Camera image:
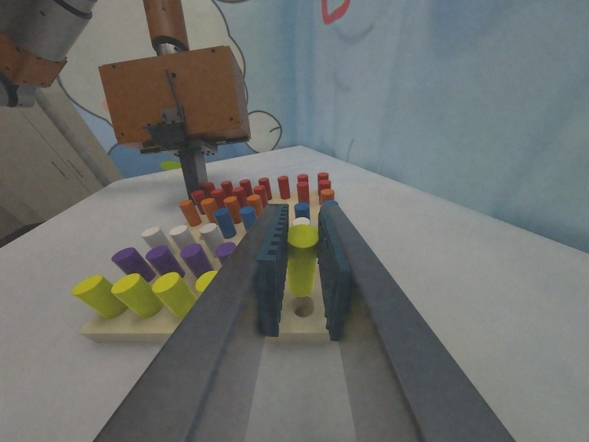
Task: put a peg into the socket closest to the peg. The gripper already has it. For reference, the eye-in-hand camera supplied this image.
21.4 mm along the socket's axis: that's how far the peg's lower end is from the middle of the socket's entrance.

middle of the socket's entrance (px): (303, 305)
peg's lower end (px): (301, 285)
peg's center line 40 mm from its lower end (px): (302, 235)
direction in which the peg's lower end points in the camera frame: [0.01, 0.77, 0.64]
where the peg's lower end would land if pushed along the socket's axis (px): (303, 305)
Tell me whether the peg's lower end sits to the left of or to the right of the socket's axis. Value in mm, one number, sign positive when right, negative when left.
0
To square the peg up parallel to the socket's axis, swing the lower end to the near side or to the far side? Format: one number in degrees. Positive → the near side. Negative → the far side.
6
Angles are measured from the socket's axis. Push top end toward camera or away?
away
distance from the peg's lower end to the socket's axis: 0 mm
